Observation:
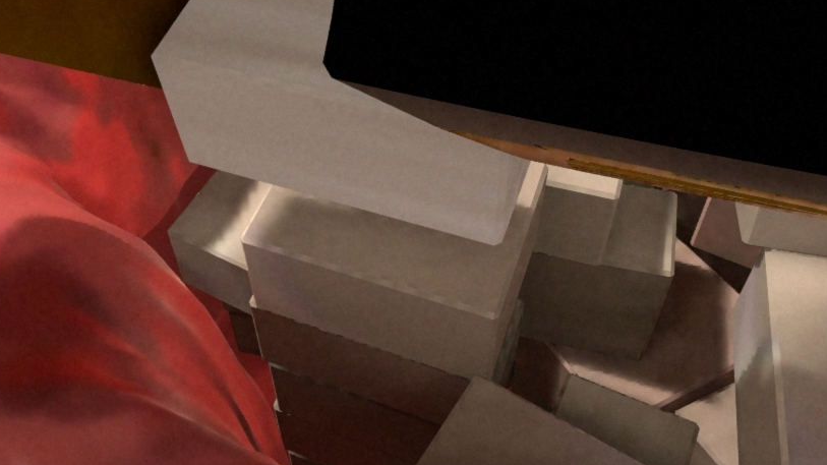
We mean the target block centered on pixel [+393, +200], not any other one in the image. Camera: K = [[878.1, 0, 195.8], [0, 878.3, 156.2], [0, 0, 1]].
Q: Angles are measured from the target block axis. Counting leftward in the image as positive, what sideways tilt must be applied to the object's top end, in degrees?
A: -2°
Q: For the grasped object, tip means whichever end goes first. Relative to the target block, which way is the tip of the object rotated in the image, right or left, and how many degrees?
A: Right, 2 degrees
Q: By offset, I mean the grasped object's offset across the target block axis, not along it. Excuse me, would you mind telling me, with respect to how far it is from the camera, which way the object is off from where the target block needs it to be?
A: Too near the camera
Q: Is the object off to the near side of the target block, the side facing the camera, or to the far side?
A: near
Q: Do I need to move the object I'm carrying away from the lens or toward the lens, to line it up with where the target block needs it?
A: I need to move it away from the lens.
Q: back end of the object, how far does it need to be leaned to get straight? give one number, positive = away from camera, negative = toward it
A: +4°
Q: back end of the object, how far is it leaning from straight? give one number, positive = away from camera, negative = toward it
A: -4°
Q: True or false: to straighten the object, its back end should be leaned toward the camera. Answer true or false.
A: false
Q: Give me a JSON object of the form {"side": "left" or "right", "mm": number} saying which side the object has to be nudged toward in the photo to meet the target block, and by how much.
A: {"side": "right", "mm": 2.1}
